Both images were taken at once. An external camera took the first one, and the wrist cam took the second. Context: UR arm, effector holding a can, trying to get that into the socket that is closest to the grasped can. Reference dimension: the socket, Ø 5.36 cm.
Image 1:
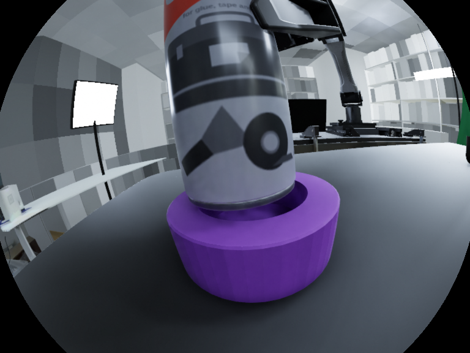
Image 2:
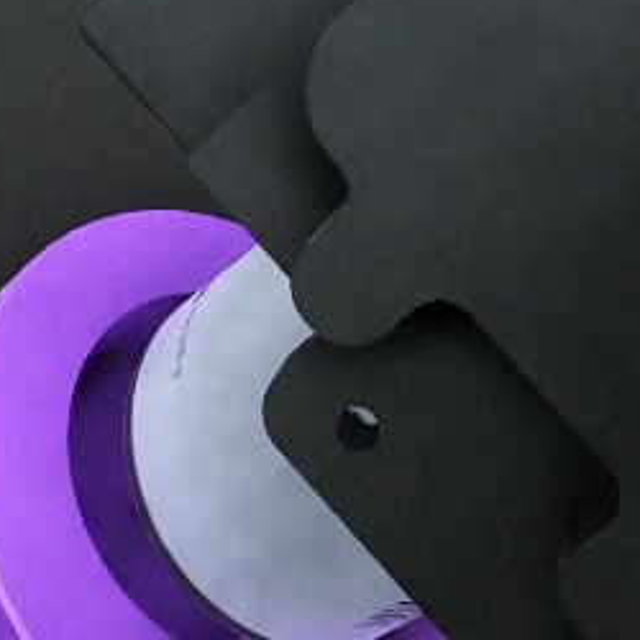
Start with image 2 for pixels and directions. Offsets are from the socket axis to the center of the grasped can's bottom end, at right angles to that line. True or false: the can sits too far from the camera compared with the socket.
True
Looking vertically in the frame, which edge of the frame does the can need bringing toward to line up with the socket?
The top edge
